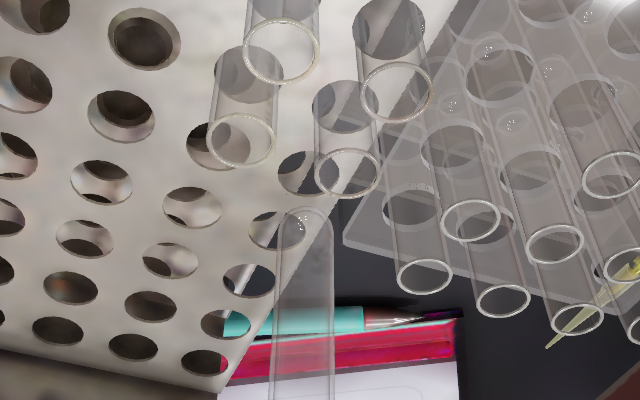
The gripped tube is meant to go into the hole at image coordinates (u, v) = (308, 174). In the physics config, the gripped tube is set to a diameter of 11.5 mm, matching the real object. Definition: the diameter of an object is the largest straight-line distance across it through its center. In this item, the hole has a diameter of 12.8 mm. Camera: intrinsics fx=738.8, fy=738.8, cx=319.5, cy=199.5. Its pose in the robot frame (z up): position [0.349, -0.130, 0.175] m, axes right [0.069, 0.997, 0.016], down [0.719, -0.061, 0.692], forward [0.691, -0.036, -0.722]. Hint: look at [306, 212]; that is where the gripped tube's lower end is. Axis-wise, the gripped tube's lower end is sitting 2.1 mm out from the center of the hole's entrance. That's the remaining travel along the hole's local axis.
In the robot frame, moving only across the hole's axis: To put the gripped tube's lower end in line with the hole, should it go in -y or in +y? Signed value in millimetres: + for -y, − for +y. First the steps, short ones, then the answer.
Move right ≈ 0.5 mm, along [0.08, 1.00, 0.00]
Move away from the camera ≈ -9.0 mm, along [1.00, -0.08, 0.00]
y: 0.5 × 1.0 + -9.0 × -0.08 = 1.2 mm
So: -1.2
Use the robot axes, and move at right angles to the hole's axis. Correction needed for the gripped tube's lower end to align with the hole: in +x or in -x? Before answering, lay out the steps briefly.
Move right ≈ 0.5 mm, along [0.08, 1.00, 0.00]
Move away from the camera ≈ -9.0 mm, along [1.00, -0.08, 0.00]
x: 0.5 × 0.08 + -9.0 × 1.0 = -9.0 mm
So: -x
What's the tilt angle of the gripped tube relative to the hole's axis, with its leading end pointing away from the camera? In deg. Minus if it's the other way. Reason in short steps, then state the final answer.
Leading end at [306, 212]
30 mm back along its center line: [303, 333]
If it were straight, that would be at [306, 327]
The difference has a component of 5.4 px away from the camera
At about 3.25 px/mm, that's 5.4 / 3.25 = 1.7 mm
Its rear end leans asin(1.7 / 30) = 3° that way, so its leading end points toward the camera
So: -3
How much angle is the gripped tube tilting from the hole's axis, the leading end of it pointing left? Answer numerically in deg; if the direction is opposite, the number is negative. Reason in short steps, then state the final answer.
Leading end at [306, 212]
30 mm back along its center line: [303, 333]
If it were straight, that would be at [306, 327]
The difference has a component of 3.8 px left
At about 5.43 px/mm, that's 3.8 / 5.43 = 0.7 mm
Its rear end leans asin(0.7 / 30) = 1° that way, so its leading end points right
So: -1
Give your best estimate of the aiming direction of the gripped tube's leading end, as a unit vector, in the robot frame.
[-0.05, 0.03, -1.00]
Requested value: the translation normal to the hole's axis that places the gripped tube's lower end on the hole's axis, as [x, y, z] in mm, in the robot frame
[-9.0, 1.2, 0.0]
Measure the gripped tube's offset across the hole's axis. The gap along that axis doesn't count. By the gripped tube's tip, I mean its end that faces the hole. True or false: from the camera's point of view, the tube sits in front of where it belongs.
False
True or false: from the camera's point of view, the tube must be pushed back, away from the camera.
False
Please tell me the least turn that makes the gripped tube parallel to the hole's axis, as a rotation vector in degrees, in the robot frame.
[-2, -3, 0]
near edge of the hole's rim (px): [308, 150]
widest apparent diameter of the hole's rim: 62 px
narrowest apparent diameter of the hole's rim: 46 px
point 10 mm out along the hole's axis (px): [308, 208]
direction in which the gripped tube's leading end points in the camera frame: [0.01, -0.73, 0.68]
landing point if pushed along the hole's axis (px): [306, 205]
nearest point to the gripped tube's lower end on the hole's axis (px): [308, 181]
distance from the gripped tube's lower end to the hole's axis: 9.0 mm
